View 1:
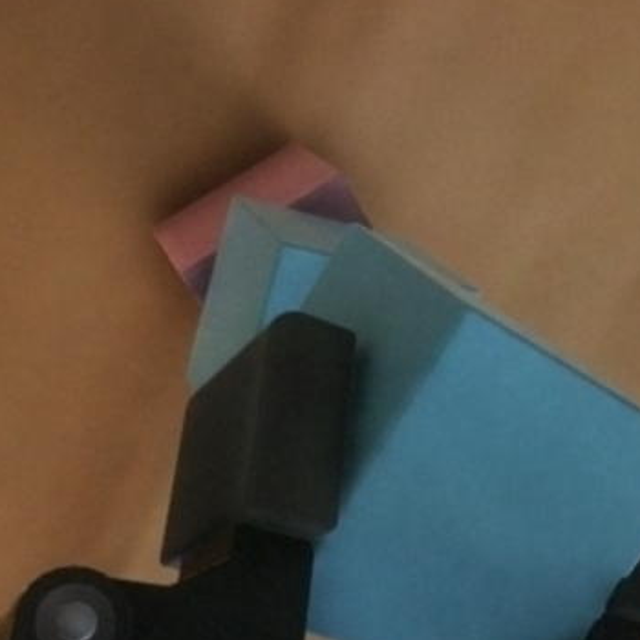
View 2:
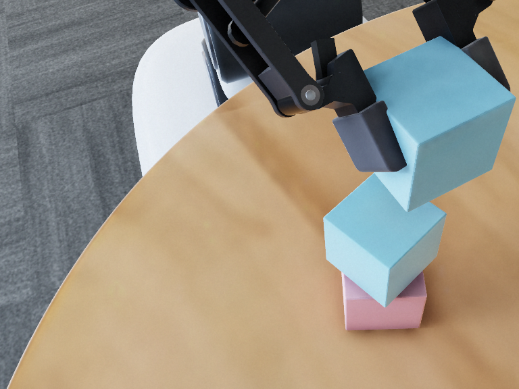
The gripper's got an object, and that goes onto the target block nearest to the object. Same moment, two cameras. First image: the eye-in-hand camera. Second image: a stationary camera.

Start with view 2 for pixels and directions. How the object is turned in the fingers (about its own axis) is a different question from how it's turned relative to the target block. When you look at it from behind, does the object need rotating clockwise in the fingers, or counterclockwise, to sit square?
counterclockwise

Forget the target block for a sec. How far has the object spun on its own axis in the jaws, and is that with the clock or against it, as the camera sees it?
8.0 degrees with the clock

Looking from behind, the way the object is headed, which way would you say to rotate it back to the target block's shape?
Counterclockwise.

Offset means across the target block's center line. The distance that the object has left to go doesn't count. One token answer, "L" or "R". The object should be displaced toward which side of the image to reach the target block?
L

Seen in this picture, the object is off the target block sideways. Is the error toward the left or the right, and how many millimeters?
Toward the right, 8.9 mm

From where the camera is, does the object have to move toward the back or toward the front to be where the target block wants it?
front

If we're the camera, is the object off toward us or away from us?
away from us

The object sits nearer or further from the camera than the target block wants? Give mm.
Further, 3.0 mm.
